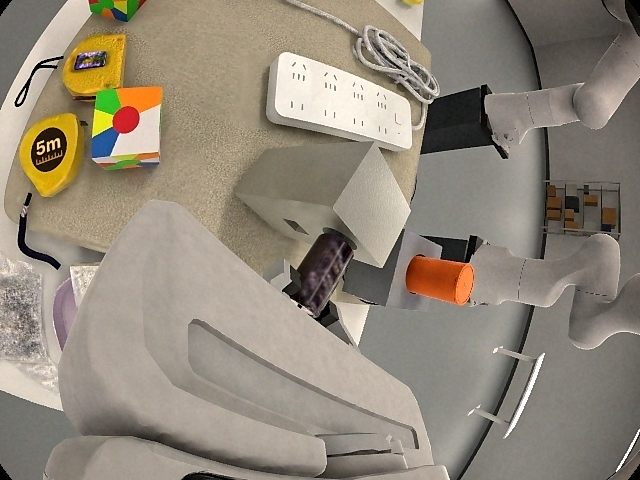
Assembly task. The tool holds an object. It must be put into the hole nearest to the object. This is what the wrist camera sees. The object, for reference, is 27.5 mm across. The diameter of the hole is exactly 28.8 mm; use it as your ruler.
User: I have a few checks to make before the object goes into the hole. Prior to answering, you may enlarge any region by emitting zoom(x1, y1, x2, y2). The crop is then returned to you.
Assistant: zoom(280, 210, 440, 370)
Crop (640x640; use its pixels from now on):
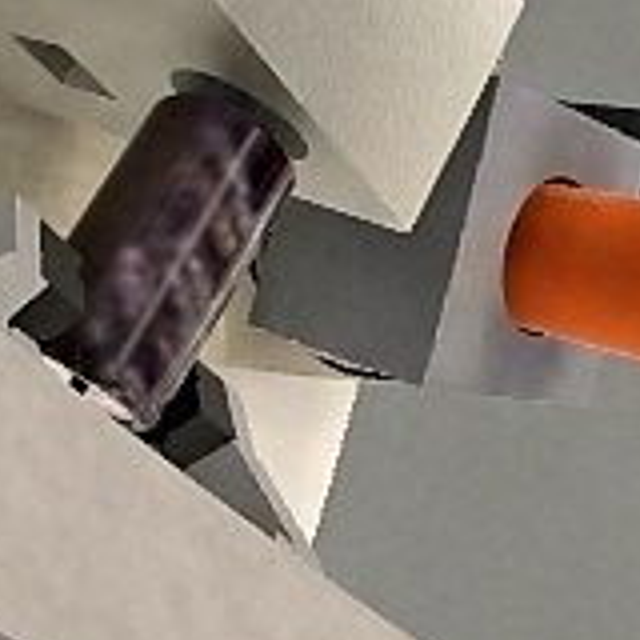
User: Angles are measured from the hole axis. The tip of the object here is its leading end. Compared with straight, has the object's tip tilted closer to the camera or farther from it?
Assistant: Farther from the camera.
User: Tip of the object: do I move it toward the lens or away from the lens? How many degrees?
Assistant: Toward the lens, 11°
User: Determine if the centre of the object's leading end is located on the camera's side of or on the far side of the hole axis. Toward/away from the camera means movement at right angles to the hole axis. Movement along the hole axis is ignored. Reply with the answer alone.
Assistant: Camera's side
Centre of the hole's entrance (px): [238, 115]
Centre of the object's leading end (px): [227, 140]
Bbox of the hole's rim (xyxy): [169, 68, 308, 160]
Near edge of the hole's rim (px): [250, 94]
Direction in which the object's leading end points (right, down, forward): [0.50, -0.76, 0.42]
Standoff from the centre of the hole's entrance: 7.6 mm
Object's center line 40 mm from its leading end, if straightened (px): [104, 344]
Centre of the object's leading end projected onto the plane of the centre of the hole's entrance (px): [249, 104]
